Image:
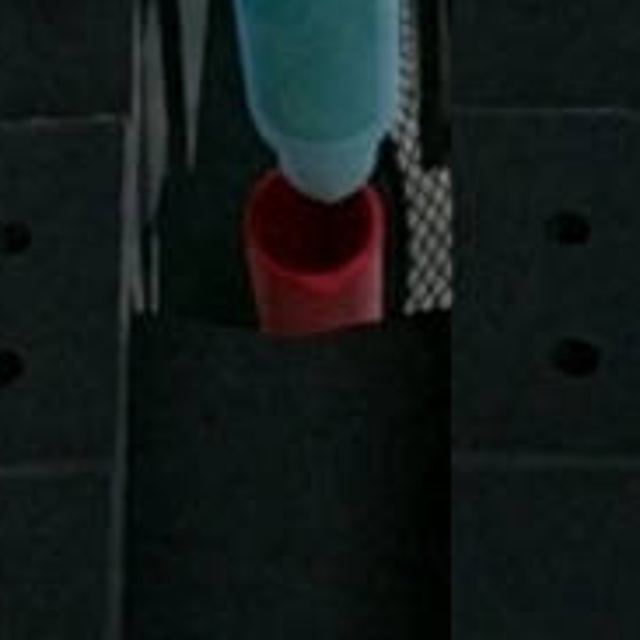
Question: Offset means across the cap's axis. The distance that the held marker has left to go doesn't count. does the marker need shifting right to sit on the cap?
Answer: no

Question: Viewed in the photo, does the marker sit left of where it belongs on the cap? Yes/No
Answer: No

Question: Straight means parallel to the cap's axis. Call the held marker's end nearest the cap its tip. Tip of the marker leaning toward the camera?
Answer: No

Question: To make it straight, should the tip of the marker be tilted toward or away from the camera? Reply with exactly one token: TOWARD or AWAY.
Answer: TOWARD

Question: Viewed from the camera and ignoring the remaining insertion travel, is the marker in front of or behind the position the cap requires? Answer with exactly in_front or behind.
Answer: behind

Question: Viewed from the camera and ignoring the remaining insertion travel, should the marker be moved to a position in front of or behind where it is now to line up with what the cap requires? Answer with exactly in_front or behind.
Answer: in_front

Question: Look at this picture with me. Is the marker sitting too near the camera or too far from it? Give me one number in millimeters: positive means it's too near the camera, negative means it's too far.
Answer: -2 mm
